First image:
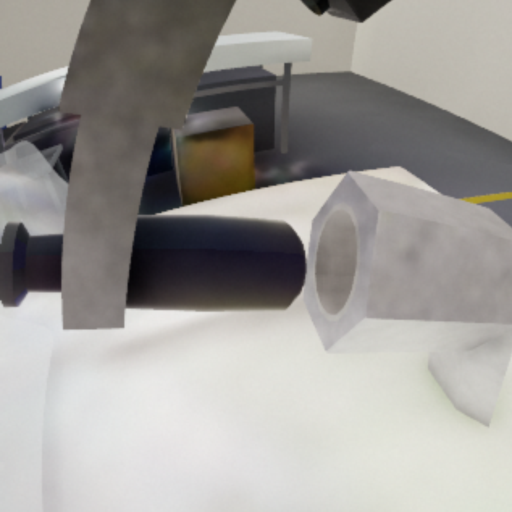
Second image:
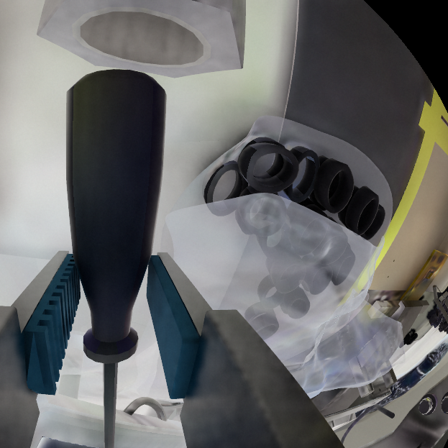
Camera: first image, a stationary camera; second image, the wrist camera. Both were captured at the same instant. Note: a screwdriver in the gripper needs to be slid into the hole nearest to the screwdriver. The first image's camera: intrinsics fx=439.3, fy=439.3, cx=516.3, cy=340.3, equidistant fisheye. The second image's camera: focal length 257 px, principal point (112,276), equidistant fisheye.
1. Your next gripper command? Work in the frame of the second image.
Tilt the screwdriver's rear end 7° left, pivoting on its leading end. Shift the screwdriver 0.0049 m right and 0.0061 m to the near side. Then slide it straight in.
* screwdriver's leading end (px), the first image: (293,266)
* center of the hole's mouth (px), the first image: (334,261)
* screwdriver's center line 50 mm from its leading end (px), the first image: (137,264)
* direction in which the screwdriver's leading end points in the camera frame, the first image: [0.58, -0.06, 0.81]
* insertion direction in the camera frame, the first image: [0.66, 0.00, 0.75]
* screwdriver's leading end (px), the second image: (118,79)
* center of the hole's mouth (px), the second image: (142,42)
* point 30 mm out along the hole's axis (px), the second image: (127,140)
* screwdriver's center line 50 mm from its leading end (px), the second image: (115,244)
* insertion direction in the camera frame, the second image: [0.13, -0.90, -0.42]
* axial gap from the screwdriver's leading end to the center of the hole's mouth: 0.0111 m
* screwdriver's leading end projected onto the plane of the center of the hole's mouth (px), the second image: (123,48)
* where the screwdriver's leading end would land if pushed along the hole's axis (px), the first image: (324,269)
